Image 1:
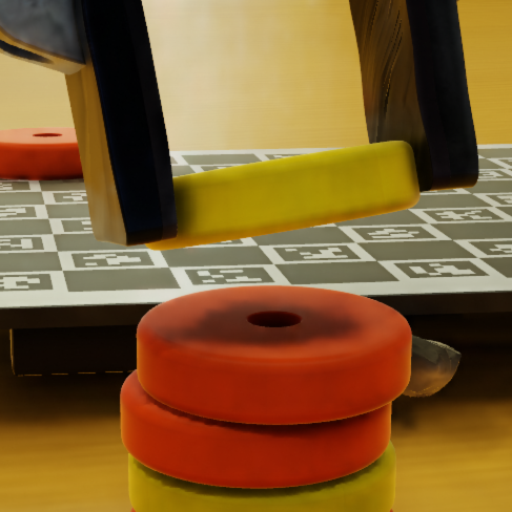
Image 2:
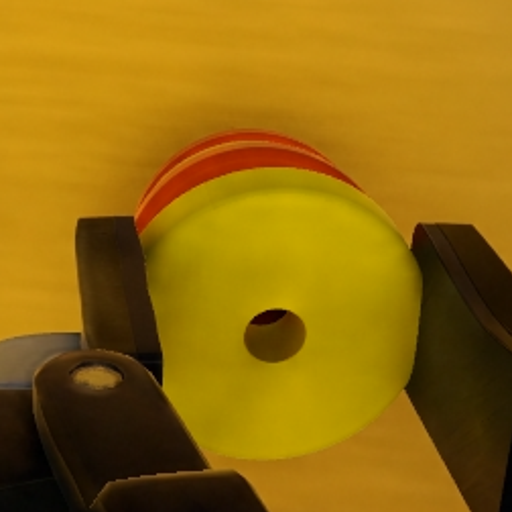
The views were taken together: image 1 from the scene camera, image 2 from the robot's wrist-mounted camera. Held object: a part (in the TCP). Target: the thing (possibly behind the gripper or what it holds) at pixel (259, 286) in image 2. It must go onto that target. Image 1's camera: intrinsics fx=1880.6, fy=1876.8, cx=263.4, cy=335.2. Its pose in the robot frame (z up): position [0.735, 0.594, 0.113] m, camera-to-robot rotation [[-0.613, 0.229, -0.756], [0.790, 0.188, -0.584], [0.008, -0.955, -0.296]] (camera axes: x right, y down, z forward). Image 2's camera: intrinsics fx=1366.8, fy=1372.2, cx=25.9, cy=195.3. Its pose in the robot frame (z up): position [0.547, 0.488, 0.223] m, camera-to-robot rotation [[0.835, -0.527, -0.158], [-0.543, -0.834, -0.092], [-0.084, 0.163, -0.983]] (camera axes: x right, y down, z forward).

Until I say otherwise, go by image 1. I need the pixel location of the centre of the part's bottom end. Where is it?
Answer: [283, 229]
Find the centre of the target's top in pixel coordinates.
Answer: [274, 318]
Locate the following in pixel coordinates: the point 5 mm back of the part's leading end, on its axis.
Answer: [277, 192]
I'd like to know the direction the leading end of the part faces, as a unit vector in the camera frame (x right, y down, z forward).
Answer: [0.17, 0.98, 0.07]
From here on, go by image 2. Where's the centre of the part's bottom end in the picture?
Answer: [262, 299]
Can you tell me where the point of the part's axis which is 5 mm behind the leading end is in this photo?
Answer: [269, 318]
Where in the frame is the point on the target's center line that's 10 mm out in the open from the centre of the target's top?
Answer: [265, 304]
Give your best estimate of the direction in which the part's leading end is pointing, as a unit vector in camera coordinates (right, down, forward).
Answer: [-0.01, -0.42, 0.91]
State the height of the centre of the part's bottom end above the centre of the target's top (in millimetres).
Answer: 13.0
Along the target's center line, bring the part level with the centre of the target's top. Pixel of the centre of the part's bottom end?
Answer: [254, 276]
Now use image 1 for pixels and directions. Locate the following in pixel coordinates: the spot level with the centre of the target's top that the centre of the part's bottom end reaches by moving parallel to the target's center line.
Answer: [282, 321]
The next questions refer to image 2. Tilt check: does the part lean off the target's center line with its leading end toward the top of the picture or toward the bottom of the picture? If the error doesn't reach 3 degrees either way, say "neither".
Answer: up
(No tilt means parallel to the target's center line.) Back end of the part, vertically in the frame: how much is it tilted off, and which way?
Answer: 15°, down
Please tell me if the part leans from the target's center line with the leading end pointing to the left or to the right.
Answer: left
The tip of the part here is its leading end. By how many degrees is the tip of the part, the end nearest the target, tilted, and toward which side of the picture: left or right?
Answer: 5° to the left
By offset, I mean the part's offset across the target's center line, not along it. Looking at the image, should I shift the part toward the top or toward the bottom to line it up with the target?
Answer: Shift it toward the bottom of the image.
